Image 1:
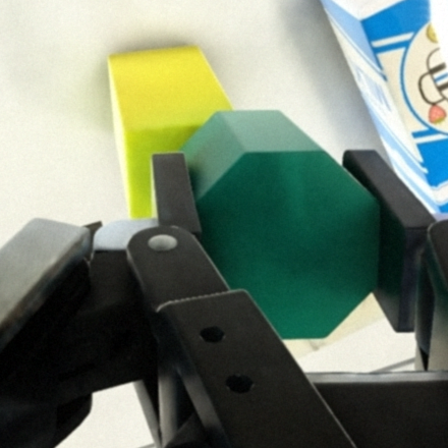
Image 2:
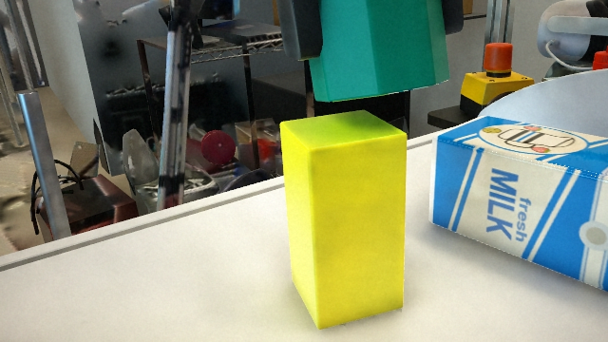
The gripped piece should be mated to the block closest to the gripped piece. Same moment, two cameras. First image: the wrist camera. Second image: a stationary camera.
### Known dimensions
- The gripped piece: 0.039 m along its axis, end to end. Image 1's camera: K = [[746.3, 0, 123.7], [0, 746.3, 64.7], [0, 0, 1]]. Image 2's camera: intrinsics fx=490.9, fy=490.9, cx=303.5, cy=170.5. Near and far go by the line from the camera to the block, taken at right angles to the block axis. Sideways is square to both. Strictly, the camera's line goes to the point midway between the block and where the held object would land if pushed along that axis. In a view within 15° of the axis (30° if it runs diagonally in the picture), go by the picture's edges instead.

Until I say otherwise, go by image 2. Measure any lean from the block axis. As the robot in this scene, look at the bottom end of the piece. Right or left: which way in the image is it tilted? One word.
right
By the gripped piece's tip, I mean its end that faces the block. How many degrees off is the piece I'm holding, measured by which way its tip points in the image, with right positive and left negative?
8°
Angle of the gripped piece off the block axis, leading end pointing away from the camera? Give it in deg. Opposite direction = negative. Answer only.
-10
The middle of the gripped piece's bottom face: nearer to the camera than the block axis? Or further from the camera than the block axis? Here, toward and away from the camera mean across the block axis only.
Further
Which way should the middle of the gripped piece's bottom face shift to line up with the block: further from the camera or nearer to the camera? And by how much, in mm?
6.5 mm nearer
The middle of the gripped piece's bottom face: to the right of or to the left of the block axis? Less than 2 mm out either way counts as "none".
Right
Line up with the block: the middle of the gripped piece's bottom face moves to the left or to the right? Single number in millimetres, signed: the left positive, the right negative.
12.6
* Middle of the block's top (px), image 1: (185, 178)
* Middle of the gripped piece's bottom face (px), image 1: (248, 186)
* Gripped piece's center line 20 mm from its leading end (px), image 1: (265, 213)
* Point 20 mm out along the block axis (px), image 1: (200, 220)
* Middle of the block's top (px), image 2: (339, 126)
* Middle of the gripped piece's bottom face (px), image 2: (381, 91)
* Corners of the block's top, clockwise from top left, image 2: (278, 121), (365, 108), (409, 132), (306, 149)
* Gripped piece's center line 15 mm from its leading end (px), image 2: (374, 40)
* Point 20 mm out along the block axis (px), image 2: (337, 58)
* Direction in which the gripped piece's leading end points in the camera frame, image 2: [0.17, 0.97, 0.19]
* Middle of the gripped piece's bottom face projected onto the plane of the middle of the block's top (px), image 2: (381, 119)
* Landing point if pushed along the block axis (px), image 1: (240, 168)
